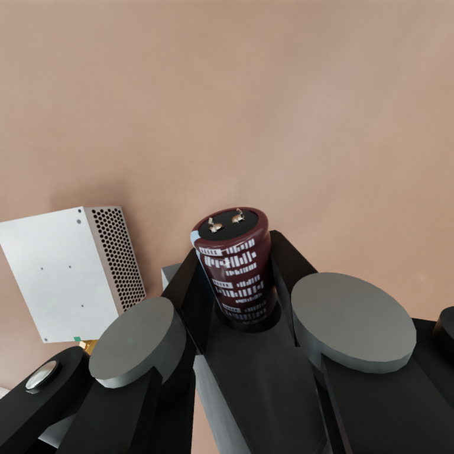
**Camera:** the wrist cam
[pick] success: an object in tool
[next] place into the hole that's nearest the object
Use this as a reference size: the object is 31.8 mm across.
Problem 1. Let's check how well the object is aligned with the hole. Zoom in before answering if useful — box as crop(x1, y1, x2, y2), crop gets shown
crop(200, 190, 400, 390)
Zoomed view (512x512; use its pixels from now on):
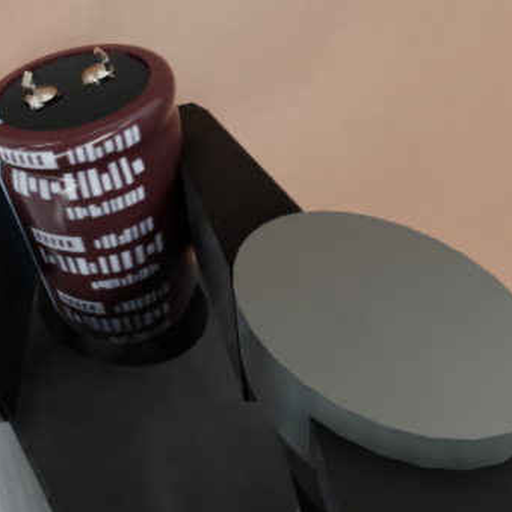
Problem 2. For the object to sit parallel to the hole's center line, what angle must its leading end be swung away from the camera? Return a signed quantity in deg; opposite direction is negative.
-20
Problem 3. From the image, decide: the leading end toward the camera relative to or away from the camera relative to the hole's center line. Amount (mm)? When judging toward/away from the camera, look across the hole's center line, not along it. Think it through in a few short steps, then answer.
Leading end at (120, 267), hole at (119, 292)
Gap along the axis ≈ 5.8 mm
Pushed straight in, it lands at (120, 291)
Its miss has a component of 0.6 px away from the camera
Scale that way ≈ 3.15 px/mm
Offset = 0.6 / 3.15 = 0.2 mm
Answer: away, 0.2 mm
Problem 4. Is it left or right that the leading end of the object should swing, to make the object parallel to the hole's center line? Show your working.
Leading end at (120, 267)
50 mm back along its center line: (64, 61)
If it were straight, that would be at (124, 34)
The difference has a component of 51.8 px left
At about 5.78 px/mm, that's 51.8 / 5.78 = 9.0 mm
Its back end leans asin(9.0 / 50) = 10° that way, so its leading end points right
Answer: left
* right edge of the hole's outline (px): (206, 300)
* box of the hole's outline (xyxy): [36, 244, 207, 366]
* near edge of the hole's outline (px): (118, 365)
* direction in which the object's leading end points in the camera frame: [0.24, 0.85, 0.47]
